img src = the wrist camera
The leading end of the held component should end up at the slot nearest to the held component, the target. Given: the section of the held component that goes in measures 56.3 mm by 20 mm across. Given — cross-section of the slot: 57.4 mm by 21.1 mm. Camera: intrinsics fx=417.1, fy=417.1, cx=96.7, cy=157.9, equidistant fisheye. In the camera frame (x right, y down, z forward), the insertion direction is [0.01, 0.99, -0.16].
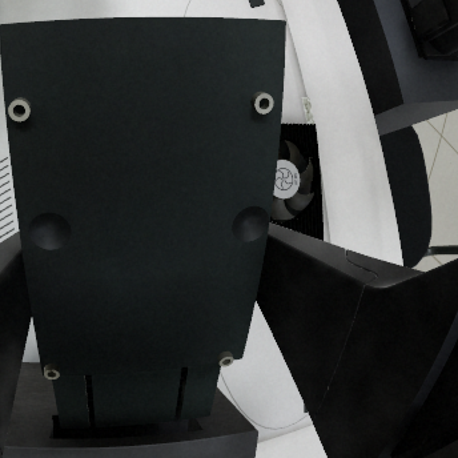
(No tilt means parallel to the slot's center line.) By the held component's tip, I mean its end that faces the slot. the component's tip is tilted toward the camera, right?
no
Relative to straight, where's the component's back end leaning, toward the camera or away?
It's leaning toward the camera.
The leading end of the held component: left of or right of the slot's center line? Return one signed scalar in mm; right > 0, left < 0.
3
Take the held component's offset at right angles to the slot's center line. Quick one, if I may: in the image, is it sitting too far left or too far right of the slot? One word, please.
right
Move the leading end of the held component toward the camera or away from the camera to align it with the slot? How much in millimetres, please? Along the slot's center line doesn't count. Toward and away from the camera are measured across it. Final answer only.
2 mm toward
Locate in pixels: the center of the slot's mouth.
(124,424)
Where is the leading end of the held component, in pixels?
(133,404)
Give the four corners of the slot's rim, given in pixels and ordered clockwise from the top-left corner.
(52,414), (189,408), (203,429), (49,438)
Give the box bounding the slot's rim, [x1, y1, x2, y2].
[49, 408, 203, 438]
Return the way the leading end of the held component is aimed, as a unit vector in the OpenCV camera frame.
[0.04, 0.94, 0.33]
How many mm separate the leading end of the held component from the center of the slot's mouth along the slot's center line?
9 mm
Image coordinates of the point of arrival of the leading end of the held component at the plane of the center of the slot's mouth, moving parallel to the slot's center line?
(133,423)
